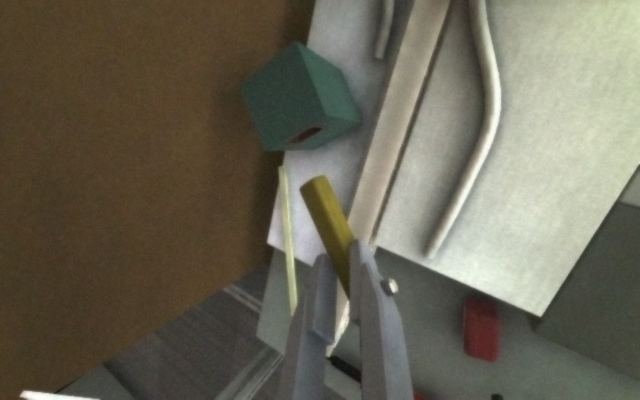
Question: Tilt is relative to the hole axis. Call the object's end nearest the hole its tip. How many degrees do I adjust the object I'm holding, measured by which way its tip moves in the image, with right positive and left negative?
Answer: 2°
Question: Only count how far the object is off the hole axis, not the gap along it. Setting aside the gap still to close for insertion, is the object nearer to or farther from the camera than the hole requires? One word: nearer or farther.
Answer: nearer
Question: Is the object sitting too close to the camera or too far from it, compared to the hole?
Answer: Too close
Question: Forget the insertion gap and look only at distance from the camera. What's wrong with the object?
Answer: Too close to the camera.
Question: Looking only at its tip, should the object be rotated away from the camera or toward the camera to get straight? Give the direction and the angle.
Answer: Toward the camera, 4°
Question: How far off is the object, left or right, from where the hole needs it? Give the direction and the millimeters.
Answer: 7.2 mm left
